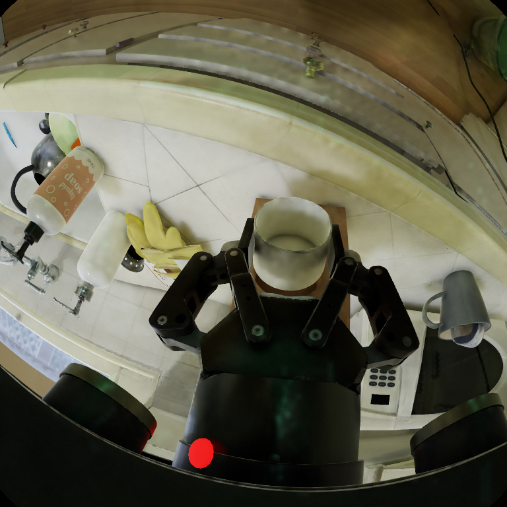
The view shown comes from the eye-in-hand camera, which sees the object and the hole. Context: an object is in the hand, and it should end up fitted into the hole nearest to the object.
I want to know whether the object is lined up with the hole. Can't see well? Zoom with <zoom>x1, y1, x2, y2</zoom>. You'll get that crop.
<zoom>210, 180, 340, 310</zoom>
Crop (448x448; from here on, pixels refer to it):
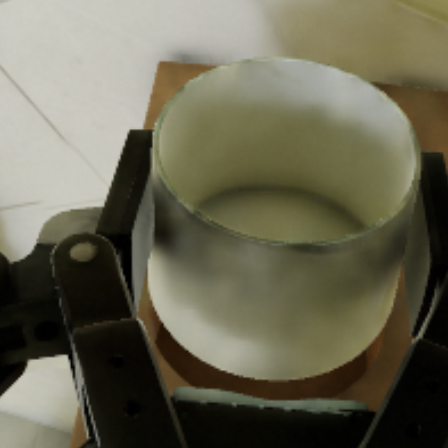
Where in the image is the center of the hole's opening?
(267, 308)
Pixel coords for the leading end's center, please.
(271, 279)
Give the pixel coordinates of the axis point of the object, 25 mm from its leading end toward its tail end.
(277, 224)
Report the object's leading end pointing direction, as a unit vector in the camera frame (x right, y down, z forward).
[0.07, 0.52, 0.85]
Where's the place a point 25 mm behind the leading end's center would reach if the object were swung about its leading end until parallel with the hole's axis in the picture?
(278, 222)
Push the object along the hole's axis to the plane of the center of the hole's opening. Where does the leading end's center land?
(265, 325)
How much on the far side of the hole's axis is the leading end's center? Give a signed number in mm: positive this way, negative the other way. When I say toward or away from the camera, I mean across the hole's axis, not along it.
-6
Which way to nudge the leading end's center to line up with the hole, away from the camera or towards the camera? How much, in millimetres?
6 mm away
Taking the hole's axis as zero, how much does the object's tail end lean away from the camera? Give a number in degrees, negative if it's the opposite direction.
-1
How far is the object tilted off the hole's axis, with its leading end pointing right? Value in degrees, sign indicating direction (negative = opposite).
1
